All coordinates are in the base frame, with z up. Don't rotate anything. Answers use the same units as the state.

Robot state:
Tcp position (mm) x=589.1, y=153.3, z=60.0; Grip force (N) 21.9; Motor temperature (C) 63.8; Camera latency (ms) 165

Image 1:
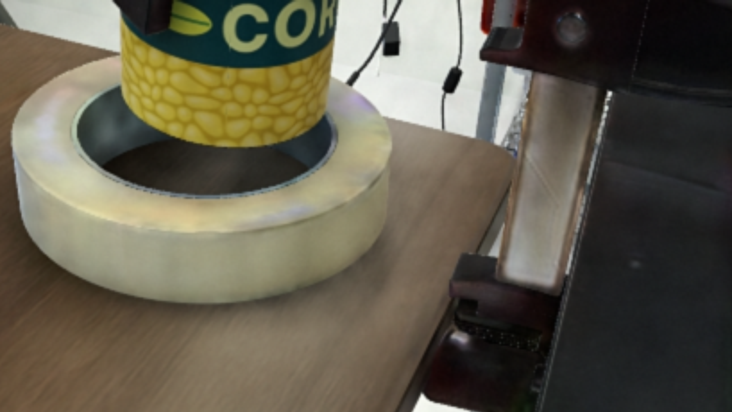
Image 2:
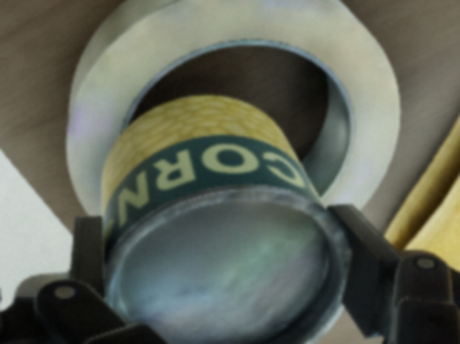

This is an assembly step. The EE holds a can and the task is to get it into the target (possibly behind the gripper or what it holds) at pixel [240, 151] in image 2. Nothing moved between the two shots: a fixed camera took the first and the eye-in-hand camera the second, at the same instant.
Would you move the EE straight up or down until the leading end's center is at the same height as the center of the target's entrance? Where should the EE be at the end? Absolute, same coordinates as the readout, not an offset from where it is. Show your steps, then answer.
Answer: Now at x=589.1, y=153.3, z=60.0
Move by x=0.0, y=0.0, z=-4.8
x: 589.1 + 0.0 = 589.1
y: 153.3 + 0.0 = 153.3
z: 60.0 - 4.8 = 55.2
Answer: x=589.1, y=153.3, z=55.2
